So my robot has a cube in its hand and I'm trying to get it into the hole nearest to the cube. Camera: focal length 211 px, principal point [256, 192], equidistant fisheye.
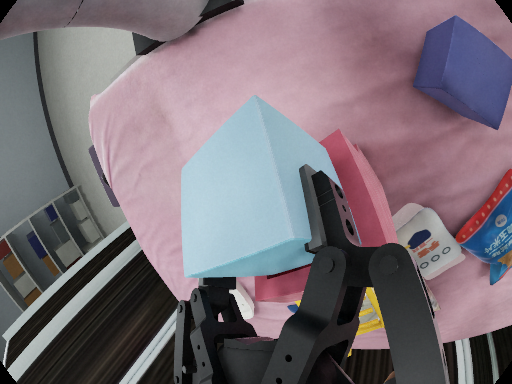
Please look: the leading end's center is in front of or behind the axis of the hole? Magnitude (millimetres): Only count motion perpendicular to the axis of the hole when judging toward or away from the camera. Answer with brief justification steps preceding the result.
Leading end at [299, 214], hole at [299, 219]
Gap along the axis ≈ 7.4 mm
Pushed straight in, it lands at [305, 217]
Its miss has a component of 4.5 px toward the viewer
Scale that way ≈ 1.03 px/mm
Offset = 4.5 / 1.03 = 4.4 mm
So: 4.4 mm in front
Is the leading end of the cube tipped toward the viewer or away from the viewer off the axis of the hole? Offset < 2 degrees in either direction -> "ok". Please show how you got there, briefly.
If it were straight, the cube would be seen about 43° from end-on
It's seen about 35° from end-on
Its rear end leans 43 - 35 = 8° toward the viewer, so its leading end points away from the viewer
So: away
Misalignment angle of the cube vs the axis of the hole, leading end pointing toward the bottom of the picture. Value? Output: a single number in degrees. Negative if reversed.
-7
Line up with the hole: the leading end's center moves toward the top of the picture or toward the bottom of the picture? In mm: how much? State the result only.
3.4 mm down
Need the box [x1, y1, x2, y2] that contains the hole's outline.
[261, 157, 357, 279]
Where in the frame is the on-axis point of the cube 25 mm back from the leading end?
[276, 207]
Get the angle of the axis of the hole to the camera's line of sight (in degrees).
42
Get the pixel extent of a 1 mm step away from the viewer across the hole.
1.0
